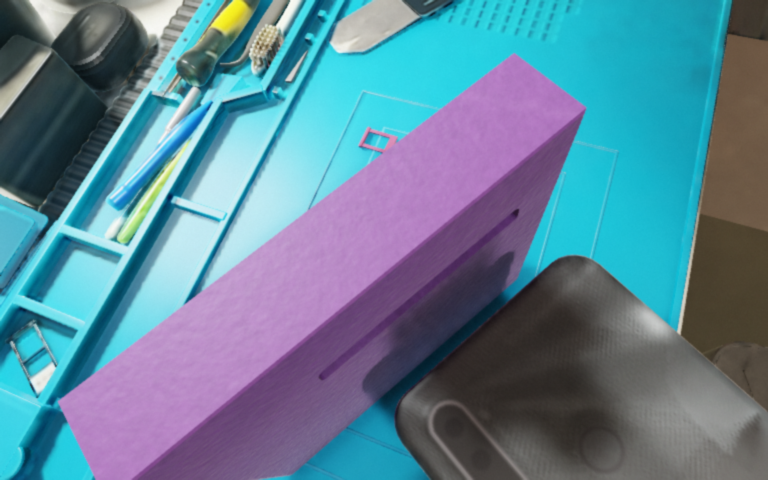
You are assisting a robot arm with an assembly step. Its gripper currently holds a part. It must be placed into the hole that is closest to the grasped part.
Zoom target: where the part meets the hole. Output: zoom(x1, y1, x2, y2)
zoom(160, 10, 630, 480)
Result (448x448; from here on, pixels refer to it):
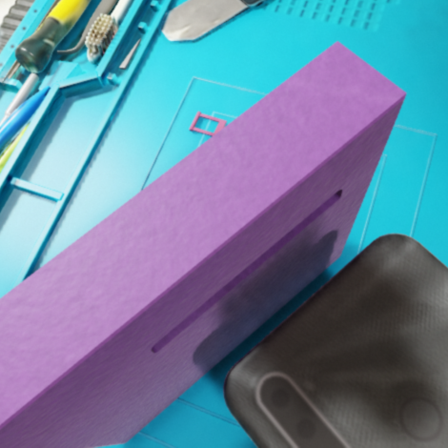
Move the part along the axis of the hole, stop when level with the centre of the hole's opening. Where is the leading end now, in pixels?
(267, 260)
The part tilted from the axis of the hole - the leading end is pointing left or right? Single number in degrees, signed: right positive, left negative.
-0.4
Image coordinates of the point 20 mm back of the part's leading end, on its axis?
(354, 353)
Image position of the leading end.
(305, 301)
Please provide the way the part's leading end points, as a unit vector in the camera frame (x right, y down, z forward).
[-0.63, -0.68, 0.37]
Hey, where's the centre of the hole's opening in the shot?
(251, 268)
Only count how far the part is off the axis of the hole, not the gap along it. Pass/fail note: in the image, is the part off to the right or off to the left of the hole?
Off to the right
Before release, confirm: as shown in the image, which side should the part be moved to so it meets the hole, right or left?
Left
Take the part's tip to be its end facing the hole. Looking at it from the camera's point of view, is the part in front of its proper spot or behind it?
behind
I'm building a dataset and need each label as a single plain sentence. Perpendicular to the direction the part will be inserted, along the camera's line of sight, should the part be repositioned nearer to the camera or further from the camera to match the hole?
It should be repositioned nearer to the camera.
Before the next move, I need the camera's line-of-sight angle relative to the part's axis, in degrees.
82.5
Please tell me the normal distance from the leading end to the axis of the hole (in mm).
8.1
